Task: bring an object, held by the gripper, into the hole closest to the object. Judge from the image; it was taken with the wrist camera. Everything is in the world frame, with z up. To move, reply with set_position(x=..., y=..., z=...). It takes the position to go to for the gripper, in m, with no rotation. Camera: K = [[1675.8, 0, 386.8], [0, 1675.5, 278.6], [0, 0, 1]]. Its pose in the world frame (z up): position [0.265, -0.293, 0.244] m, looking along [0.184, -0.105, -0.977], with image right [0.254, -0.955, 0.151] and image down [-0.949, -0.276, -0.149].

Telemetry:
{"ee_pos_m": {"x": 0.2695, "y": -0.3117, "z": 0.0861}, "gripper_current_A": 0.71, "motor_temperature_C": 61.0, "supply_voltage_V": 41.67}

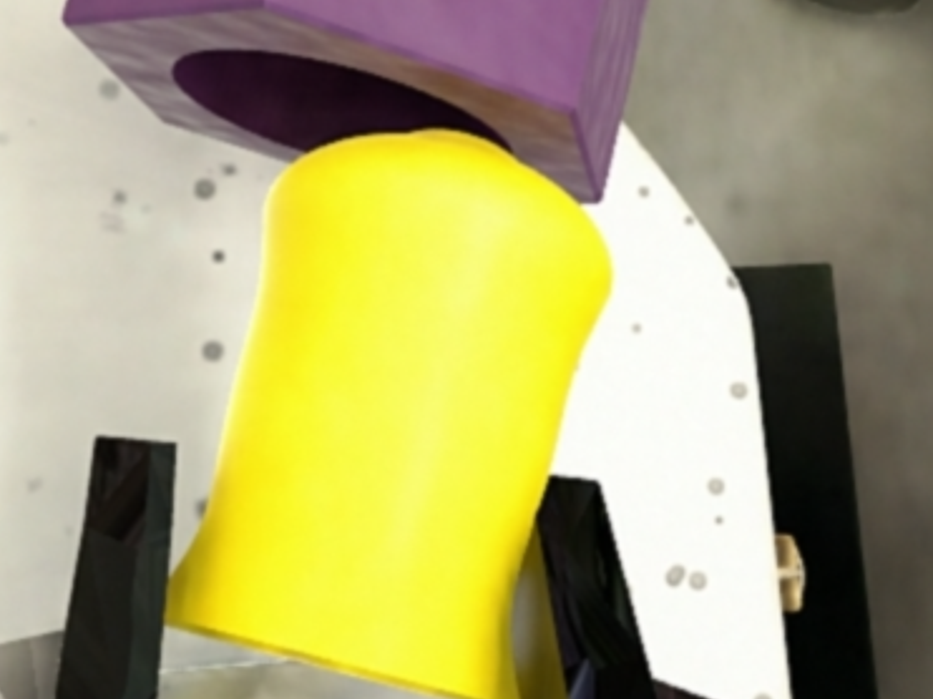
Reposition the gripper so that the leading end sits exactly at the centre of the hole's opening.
set_position(x=0.2714, y=-0.3006, z=0.0756)
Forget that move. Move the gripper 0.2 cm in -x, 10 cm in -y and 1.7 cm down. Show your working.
Now at {"x": 0.2695, "y": -0.3117, "z": 0.0861}
Move by {"x": -0.0020, "y": -0.1000, "z": -0.0170}
x: 0.2695 - 0.0020 = 0.2675
y: -0.3117 - 0.1000 = -0.4117
z: 0.0861 - 0.0170 = 0.0691
Answer: set_position(x=0.2675, y=-0.4117, z=0.0691)
